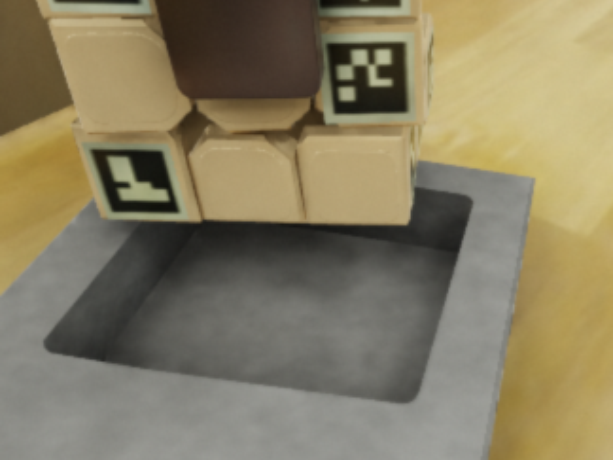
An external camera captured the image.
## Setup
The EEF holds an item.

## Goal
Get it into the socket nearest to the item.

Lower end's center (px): [287, 149]
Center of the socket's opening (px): [288, 261]
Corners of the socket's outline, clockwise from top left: [198, 152], [475, 196], [414, 415], [34, 350]
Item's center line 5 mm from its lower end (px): [284, 127]
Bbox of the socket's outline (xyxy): [34, 152, 475, 415]
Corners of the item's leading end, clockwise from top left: [194, 83], [433, 91], [408, 235], [97, 224]
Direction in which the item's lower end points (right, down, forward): [-0.02, 0.76, 0.65]
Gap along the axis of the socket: 4.6 mm
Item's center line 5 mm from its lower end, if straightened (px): [285, 128]
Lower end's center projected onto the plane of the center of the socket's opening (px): [289, 168]
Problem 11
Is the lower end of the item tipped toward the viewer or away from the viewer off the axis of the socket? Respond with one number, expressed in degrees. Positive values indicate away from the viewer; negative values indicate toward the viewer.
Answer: -1
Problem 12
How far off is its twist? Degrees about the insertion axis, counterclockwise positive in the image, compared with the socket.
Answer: +7
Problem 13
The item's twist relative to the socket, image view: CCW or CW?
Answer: CCW
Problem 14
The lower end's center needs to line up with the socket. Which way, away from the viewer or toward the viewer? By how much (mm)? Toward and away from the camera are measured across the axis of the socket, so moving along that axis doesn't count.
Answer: Toward, 31.4 mm
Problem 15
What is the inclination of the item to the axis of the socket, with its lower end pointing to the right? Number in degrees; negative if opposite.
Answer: 4
